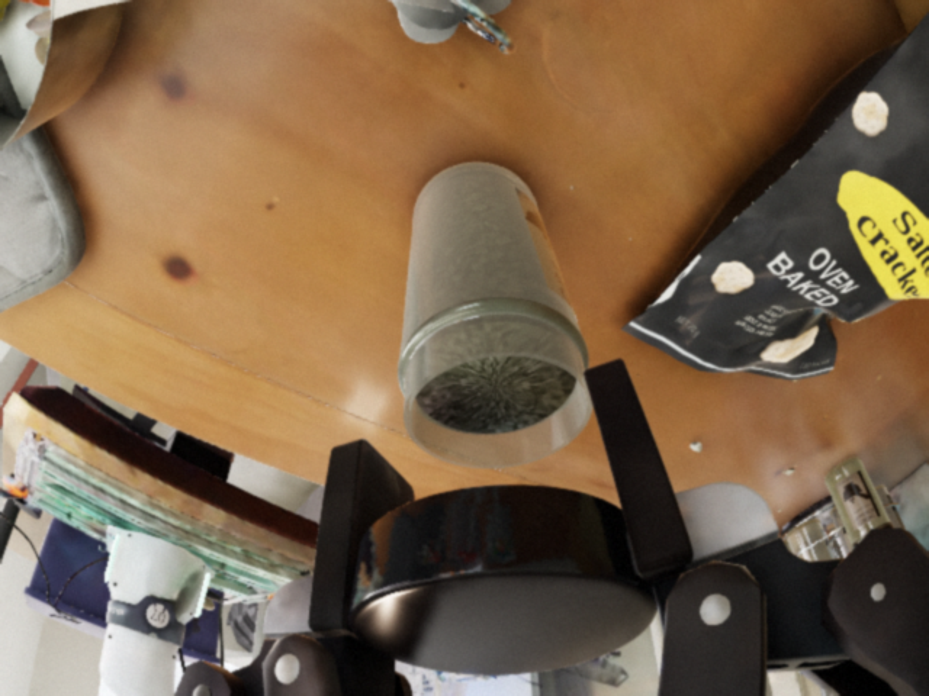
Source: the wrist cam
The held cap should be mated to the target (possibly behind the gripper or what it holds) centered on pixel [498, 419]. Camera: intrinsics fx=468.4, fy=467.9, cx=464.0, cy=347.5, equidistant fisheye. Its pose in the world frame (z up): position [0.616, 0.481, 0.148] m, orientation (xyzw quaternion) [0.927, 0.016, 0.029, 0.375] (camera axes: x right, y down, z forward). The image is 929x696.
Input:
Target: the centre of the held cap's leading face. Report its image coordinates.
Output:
(501, 567)
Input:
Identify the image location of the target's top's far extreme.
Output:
(503, 468)
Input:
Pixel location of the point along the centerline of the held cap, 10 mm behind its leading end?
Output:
(503, 625)
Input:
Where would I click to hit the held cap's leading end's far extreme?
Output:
(506, 618)
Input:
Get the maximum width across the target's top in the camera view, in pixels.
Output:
190
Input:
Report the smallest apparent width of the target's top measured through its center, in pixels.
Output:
115
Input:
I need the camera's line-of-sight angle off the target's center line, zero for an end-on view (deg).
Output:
53.2
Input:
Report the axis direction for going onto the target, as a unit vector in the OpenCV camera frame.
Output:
[-0.04, -0.70, 0.72]
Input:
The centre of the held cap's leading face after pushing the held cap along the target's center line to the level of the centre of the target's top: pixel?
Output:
(486, 400)
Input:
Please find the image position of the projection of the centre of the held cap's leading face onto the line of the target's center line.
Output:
(515, 578)
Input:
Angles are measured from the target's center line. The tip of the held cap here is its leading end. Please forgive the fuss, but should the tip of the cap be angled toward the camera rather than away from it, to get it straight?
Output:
Yes
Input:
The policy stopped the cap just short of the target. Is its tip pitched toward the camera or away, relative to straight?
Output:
Its tip is pitched away from the camera.
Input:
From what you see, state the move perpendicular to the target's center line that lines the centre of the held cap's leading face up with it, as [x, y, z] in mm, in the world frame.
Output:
[3.2, -6.2, 0.0]
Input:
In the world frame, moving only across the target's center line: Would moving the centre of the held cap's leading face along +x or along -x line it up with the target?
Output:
+x
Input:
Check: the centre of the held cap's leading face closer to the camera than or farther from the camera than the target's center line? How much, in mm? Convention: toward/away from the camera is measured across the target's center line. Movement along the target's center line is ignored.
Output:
6.6 mm closer
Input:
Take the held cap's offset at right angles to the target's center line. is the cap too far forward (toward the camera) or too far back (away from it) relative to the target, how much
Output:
too far forward, 6.6 mm
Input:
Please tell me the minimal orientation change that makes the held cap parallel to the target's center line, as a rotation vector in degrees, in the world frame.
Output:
[9, 4, 0]
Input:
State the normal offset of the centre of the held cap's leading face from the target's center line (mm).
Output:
6.9
